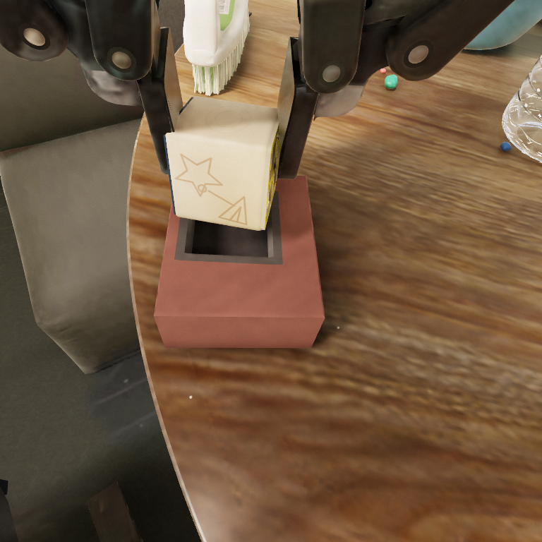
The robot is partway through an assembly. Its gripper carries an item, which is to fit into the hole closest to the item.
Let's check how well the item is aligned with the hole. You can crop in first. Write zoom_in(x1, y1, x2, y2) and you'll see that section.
zoom_in(120, 90, 340, 310)
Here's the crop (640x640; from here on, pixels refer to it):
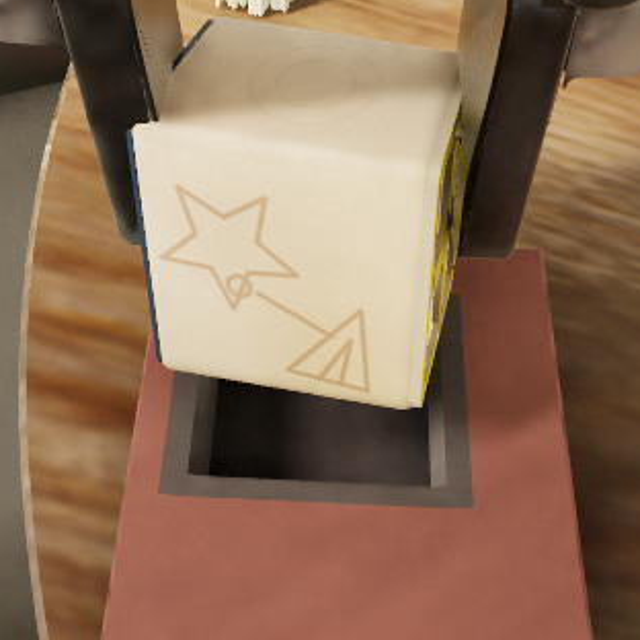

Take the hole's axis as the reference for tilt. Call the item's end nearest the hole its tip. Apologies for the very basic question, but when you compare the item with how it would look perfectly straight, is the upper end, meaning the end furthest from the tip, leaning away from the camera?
Yes

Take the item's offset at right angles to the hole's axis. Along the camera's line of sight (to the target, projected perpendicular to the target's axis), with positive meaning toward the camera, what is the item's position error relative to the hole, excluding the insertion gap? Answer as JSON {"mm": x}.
{"mm": -1.5}

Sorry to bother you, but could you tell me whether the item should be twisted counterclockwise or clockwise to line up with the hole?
Counterclockwise

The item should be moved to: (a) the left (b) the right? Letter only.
b

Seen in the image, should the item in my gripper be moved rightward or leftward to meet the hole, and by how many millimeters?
Rightward, 0.7 mm

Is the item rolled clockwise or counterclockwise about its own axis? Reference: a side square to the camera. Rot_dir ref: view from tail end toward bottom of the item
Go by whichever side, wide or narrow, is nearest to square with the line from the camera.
clockwise

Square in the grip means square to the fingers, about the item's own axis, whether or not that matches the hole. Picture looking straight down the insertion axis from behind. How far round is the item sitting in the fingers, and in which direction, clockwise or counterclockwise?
11.8° clockwise

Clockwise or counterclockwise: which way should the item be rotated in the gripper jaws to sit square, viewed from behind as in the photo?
Counterclockwise

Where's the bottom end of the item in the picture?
[315, 322]

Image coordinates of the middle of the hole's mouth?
[321, 385]

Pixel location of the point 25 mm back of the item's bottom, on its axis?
[317, 126]

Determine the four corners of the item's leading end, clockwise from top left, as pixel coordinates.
[228, 242], [453, 276], [419, 416], [155, 375]

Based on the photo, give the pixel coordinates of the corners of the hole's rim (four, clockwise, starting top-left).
[208, 294], [437, 303], [446, 486], [186, 479]

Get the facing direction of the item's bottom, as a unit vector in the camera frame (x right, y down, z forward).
[-0.09, 0.71, 0.70]

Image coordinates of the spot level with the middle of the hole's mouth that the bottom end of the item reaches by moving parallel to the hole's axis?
[316, 376]

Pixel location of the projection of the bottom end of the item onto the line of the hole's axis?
[321, 331]
